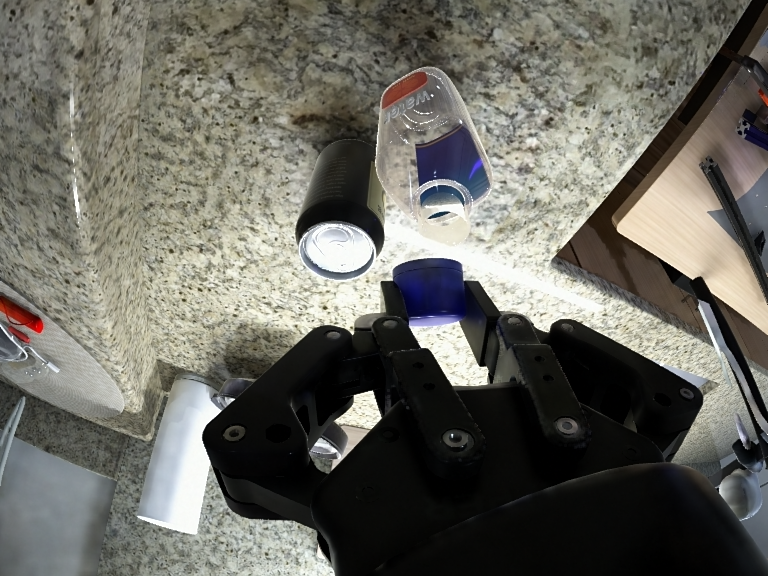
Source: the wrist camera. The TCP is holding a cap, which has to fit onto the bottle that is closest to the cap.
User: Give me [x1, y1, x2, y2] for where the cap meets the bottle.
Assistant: [360, 190, 520, 350]
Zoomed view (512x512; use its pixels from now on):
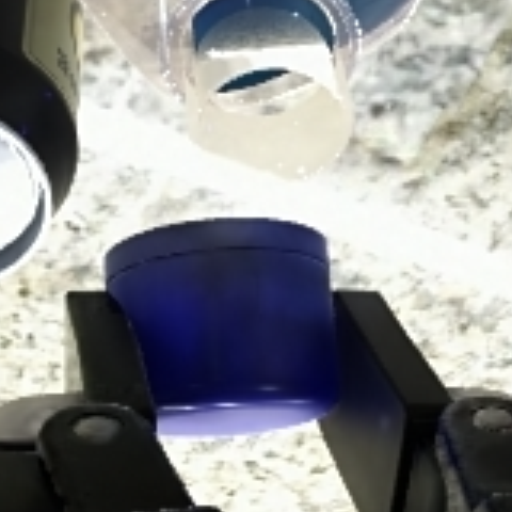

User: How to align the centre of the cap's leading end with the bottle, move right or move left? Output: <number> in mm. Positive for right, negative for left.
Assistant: +10.0

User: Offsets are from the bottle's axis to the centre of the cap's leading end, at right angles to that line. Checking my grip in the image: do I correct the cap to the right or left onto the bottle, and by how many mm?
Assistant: Right, 10.0 mm

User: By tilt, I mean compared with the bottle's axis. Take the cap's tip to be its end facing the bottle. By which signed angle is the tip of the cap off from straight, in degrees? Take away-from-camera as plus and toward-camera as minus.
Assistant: -29°

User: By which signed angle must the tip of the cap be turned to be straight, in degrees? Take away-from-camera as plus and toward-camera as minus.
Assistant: +29°

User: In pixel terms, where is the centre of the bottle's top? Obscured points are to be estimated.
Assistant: [271, 126]

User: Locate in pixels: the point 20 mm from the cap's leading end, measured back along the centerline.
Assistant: [226, 397]

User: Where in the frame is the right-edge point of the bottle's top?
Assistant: [355, 117]

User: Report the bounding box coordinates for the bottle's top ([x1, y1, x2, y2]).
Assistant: [188, 58, 354, 188]

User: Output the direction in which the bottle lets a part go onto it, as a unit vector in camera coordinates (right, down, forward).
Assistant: [0.02, -0.73, 0.68]

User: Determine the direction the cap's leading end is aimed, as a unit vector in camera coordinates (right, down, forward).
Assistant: [-0.05, -0.97, 0.25]

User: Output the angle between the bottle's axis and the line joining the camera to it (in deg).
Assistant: 39 degrees

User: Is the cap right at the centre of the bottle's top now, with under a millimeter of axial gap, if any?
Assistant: No

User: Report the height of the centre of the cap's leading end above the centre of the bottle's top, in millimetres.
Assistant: 25.6 mm

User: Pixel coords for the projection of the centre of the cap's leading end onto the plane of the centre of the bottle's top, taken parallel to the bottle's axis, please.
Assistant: [205, 133]
